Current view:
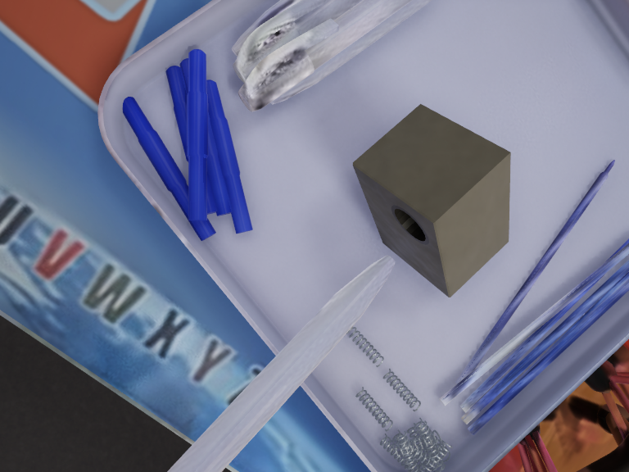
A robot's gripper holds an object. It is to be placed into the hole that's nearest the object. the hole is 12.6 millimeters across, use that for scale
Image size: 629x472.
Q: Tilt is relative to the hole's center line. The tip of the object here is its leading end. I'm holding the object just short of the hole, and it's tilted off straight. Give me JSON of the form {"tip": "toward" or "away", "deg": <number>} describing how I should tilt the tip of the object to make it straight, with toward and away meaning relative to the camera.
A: {"tip": "toward", "deg": 5}
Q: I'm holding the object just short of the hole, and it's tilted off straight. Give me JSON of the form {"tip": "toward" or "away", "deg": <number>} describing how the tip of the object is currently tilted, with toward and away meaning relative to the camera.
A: {"tip": "away", "deg": 5}
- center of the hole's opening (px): (409, 225)
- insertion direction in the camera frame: [0.74, -0.66, 0.14]
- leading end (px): (390, 259)
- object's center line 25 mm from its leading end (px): (331, 323)
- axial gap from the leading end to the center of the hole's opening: 12 mm
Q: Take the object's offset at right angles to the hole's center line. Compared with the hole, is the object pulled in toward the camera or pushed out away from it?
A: Pulled in
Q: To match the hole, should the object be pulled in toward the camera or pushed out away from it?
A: Pushed out
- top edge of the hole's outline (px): (394, 209)
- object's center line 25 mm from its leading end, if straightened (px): (325, 318)
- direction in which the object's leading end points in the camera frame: [0.69, -0.69, 0.23]
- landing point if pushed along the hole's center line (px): (420, 231)
